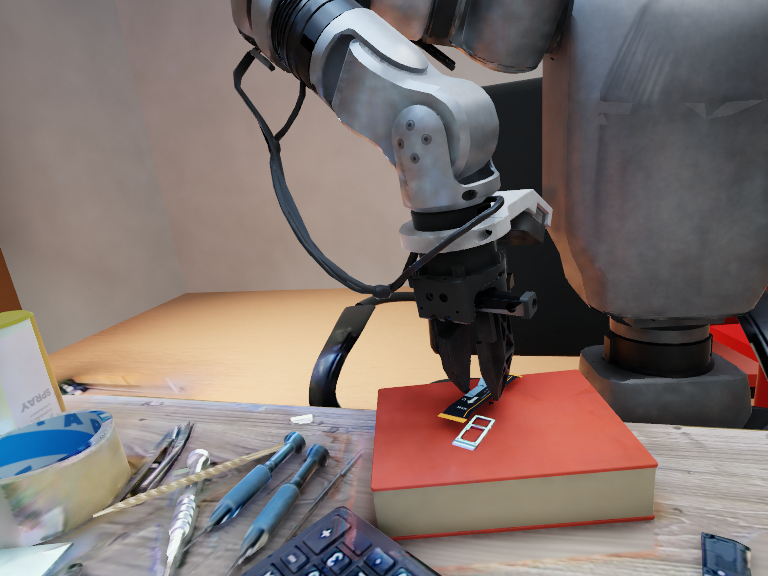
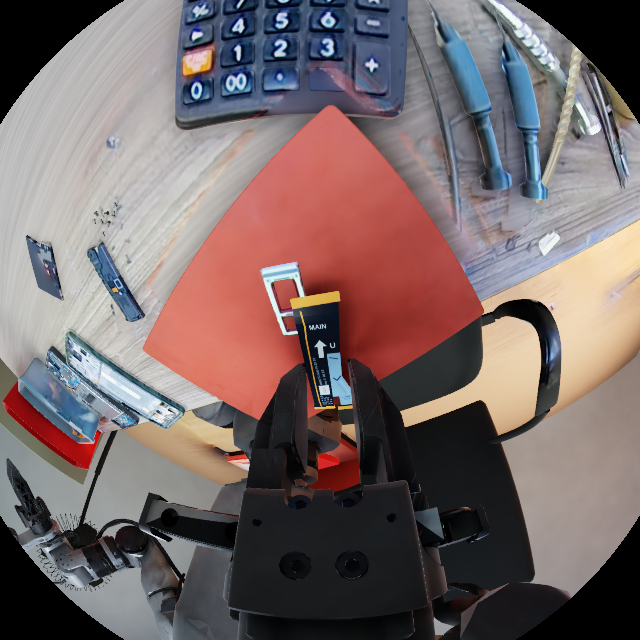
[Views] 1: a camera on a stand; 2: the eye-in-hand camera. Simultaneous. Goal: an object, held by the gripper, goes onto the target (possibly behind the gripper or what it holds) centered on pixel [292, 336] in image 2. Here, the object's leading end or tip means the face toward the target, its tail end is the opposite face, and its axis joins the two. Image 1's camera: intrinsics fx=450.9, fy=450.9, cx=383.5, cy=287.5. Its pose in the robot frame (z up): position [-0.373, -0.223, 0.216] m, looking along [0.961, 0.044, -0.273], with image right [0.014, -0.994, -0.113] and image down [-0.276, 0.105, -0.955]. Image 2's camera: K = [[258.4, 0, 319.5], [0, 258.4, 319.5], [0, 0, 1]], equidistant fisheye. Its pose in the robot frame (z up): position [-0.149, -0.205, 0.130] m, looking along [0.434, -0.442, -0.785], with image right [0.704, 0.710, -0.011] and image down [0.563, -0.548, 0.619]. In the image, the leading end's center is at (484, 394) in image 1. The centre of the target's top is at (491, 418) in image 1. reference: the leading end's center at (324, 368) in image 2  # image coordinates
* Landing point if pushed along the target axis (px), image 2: (324, 358)
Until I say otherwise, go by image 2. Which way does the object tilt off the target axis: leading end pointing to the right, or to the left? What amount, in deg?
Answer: Left, 1 degree
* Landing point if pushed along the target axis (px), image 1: (485, 402)
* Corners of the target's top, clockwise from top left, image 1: (376, 387), (578, 368), (663, 464), (369, 489)
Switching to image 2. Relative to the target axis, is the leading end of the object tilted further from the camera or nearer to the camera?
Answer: Nearer
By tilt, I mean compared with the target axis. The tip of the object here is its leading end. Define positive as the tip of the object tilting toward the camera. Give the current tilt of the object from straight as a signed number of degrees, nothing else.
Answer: 5
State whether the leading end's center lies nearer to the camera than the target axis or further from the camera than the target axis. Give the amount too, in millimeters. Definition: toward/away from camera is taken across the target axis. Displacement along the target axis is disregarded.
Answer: Further, 13.8 mm
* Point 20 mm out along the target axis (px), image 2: (288, 367)
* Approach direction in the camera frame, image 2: [0.01, -0.62, 0.79]
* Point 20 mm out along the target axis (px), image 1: (490, 392)
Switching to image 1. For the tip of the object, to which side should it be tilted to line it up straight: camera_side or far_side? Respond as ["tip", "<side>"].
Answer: ["tip", "far_side"]
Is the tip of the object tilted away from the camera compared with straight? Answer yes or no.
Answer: no
